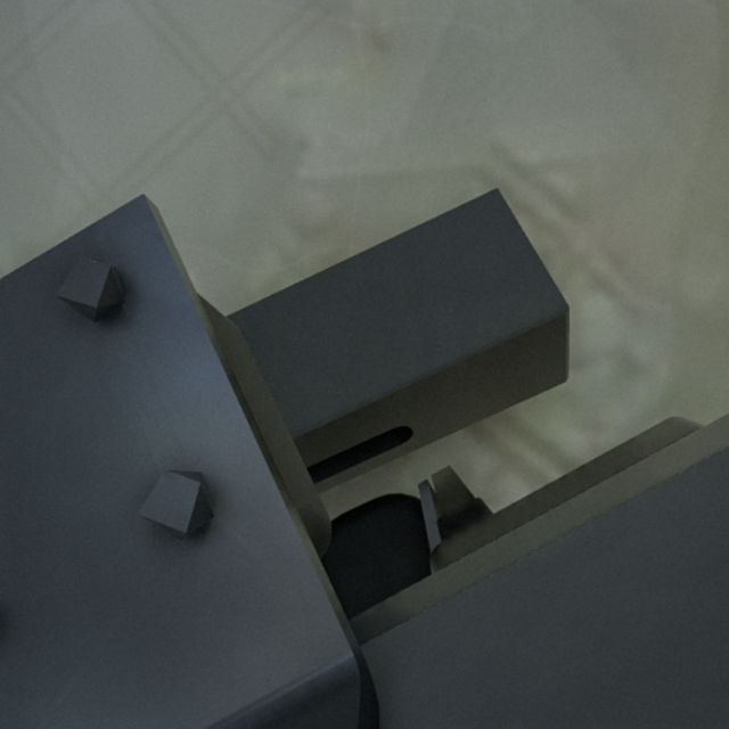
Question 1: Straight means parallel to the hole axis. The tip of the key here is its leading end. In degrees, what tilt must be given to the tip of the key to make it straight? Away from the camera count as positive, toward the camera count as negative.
+5°

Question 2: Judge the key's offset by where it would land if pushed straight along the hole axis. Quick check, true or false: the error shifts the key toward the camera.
False

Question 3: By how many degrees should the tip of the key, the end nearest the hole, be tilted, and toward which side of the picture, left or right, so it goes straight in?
2° to the right

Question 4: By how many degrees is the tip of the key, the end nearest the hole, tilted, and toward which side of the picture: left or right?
2° to the left

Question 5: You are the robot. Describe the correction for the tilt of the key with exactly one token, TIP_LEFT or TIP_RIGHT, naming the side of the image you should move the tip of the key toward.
TIP_RIGHT
